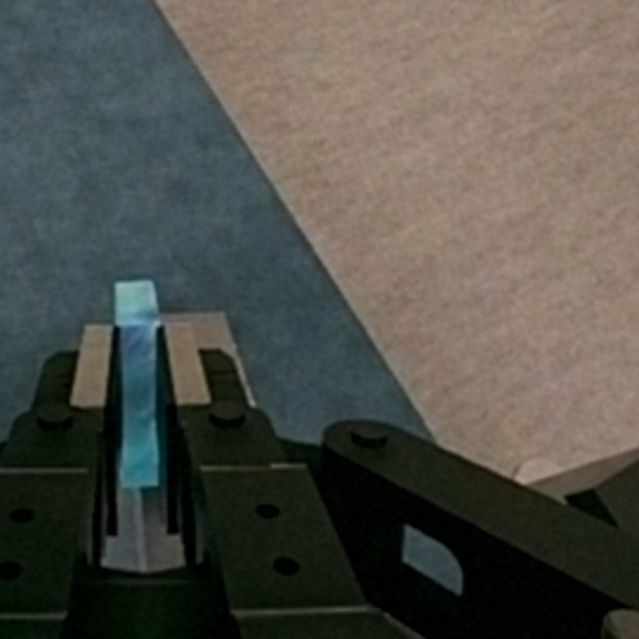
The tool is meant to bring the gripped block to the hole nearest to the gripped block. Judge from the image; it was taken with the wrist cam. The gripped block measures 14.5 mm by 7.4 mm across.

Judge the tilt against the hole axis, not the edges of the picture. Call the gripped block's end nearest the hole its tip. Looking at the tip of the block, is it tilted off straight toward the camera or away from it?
Away
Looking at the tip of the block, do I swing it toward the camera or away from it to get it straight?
Toward
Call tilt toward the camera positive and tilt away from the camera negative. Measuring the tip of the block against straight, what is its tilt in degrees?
-7°
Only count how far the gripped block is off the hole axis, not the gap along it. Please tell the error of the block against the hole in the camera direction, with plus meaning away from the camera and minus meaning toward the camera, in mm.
+6.3 mm
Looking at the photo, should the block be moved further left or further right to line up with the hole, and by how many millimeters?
Further right, 8.9 mm
